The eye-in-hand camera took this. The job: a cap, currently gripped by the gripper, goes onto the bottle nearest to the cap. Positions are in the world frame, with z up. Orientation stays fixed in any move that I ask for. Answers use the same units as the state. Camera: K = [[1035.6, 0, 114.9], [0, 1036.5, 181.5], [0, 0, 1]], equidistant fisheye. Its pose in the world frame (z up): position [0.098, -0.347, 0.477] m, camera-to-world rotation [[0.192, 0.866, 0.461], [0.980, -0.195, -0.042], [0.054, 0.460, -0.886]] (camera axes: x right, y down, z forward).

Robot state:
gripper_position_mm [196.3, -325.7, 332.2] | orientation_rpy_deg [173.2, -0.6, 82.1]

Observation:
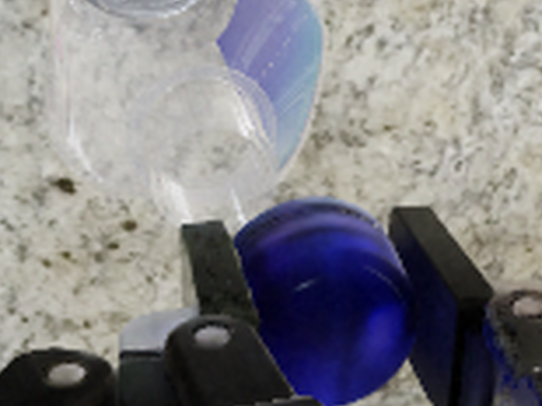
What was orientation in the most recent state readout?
[173.2, -0.6, 82.1]
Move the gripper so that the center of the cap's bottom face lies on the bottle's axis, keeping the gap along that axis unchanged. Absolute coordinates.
[193.6, -336.2, 332.2]
